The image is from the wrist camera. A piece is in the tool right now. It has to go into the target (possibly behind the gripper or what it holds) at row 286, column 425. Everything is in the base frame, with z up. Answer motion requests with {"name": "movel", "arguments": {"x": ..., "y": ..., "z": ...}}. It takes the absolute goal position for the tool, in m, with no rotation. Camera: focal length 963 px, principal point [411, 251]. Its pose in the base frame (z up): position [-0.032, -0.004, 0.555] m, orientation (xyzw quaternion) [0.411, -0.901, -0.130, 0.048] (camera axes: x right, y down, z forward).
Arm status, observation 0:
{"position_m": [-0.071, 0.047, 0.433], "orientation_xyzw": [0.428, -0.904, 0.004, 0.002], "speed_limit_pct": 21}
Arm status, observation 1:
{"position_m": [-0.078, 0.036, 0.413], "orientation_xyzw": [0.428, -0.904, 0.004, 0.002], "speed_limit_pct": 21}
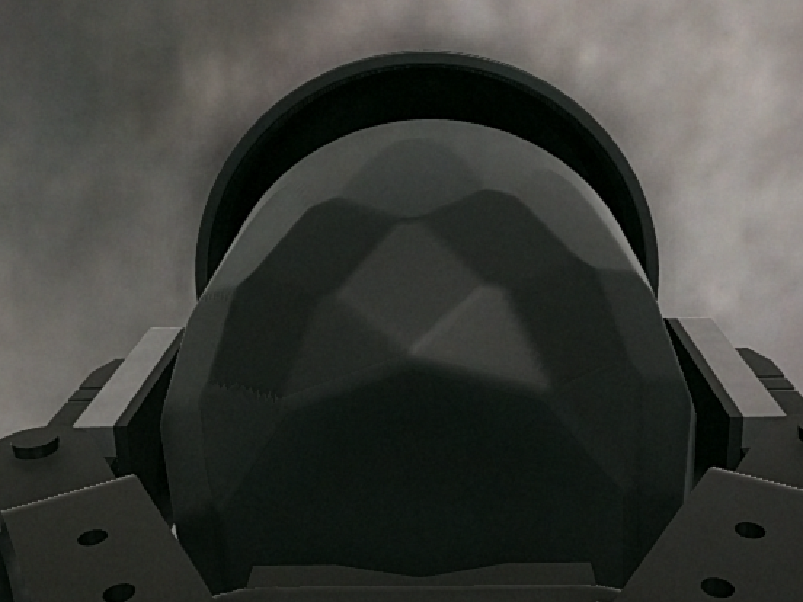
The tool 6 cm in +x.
{"name": "movel", "arguments": {"x": -0.018, "y": 0.036, "z": 0.413}}
